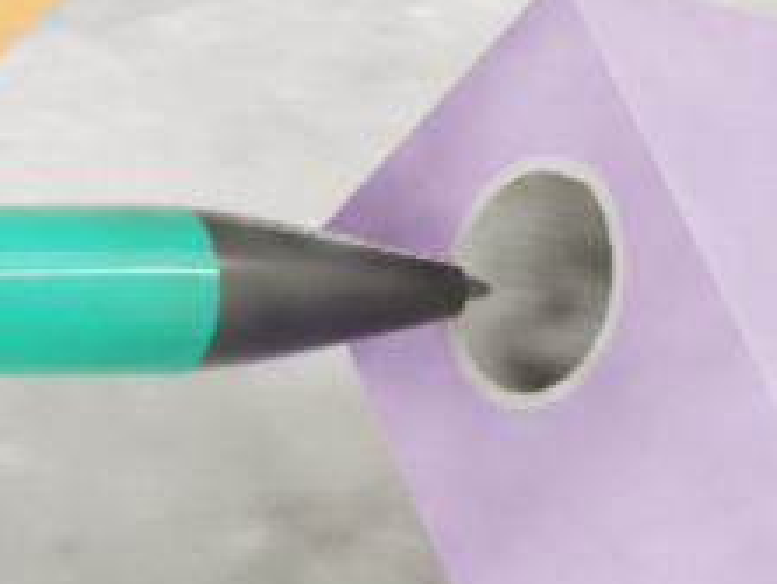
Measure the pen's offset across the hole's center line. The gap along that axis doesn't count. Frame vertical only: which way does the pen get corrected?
Toward the top
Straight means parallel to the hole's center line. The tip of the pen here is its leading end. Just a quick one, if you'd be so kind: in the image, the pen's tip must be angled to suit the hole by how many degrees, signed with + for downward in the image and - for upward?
+8.2°
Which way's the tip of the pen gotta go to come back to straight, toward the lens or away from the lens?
Away
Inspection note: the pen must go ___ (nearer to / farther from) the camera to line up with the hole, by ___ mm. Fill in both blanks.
Nearer to, 2.5 mm
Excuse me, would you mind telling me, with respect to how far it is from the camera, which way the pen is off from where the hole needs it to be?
Too far from the camera
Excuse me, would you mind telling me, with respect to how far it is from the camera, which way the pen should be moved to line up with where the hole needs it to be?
Nearer the camera
